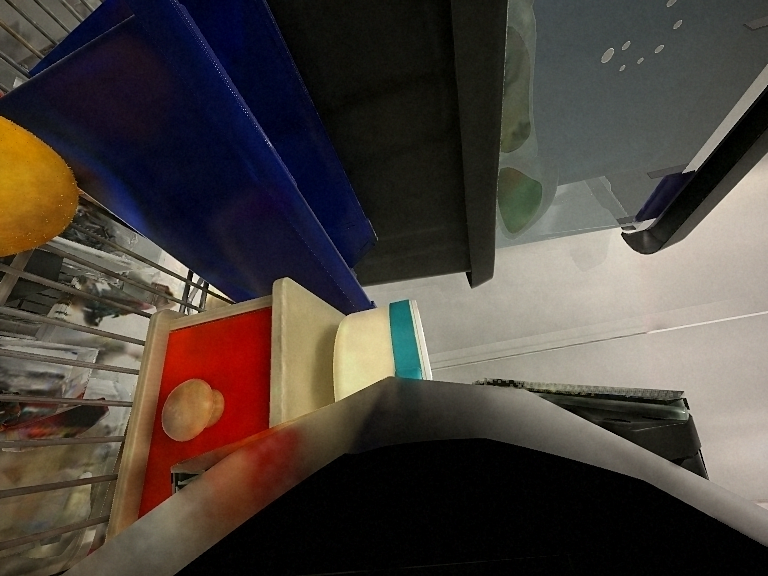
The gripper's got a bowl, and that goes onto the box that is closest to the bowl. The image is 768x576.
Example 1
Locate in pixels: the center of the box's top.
(338, 395)

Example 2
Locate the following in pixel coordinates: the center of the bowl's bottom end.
(353, 390)

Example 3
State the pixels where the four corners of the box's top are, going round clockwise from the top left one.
(283, 272), (361, 325), (377, 482), (280, 573)

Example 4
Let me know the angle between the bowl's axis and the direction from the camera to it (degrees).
77°

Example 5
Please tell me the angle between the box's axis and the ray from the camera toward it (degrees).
66°

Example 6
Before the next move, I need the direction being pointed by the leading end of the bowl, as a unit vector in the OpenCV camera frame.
[-0.98, 0.18, 0.07]

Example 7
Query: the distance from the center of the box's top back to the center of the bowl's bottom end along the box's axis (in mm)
13.3 mm

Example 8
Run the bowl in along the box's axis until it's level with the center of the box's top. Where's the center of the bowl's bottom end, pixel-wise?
(338, 393)

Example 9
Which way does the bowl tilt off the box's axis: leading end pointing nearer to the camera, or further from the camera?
nearer

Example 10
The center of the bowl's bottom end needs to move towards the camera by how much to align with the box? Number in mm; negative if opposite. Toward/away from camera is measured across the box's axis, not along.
-0.6

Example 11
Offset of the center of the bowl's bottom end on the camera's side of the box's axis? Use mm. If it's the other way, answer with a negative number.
0.6

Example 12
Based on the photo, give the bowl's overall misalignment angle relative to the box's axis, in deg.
8°
